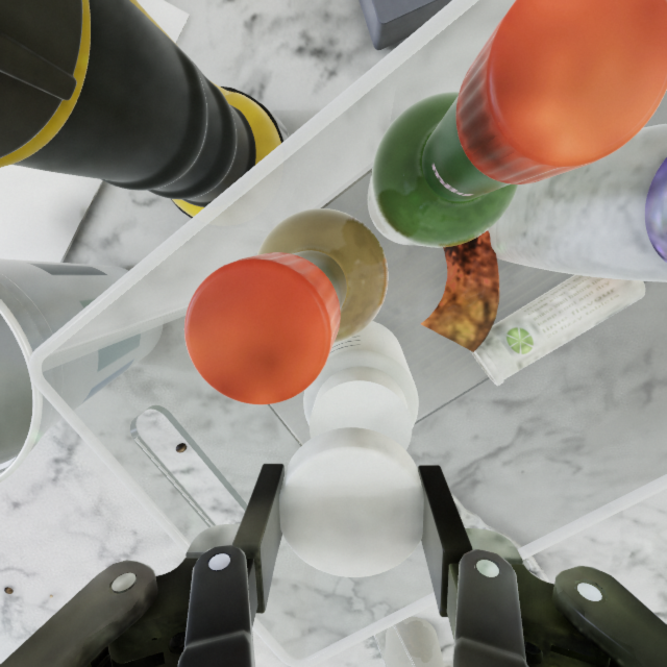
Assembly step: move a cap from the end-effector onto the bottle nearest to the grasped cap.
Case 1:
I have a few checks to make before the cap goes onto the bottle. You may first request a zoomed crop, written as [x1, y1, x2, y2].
[210, 320, 520, 630]
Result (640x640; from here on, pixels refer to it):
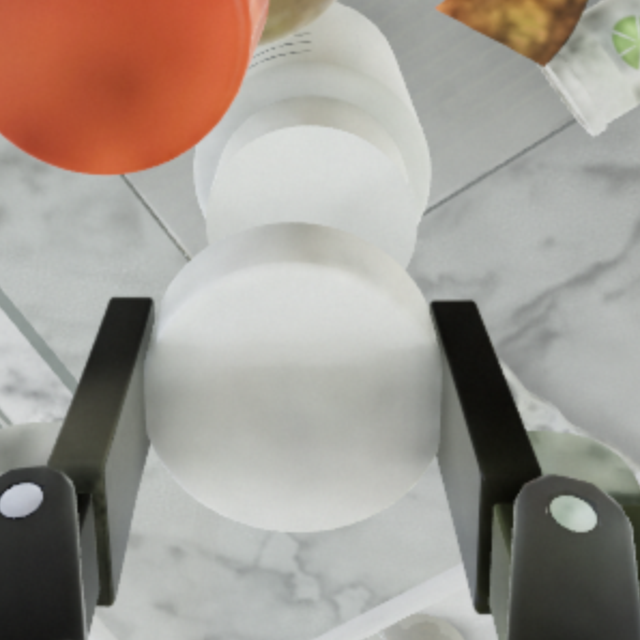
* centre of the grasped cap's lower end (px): (293, 350)
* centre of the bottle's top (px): (310, 225)
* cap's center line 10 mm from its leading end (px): (293, 390)
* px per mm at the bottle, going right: 5.2
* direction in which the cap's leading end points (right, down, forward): [0.04, -0.22, 0.97]
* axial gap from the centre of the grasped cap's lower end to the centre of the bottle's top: 24 mm
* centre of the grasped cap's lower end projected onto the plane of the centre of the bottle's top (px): (296, 273)
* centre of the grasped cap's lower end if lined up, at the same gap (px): (309, 295)

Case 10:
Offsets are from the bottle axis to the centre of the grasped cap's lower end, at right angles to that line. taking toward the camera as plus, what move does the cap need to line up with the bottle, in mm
+10 mm

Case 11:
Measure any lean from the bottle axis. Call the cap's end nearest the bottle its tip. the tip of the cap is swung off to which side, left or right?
left

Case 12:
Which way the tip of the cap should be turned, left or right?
It should be turned to the right.

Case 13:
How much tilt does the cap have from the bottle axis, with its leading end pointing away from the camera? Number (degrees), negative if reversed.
0.4

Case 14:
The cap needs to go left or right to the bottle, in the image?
Right

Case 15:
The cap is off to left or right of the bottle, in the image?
Left
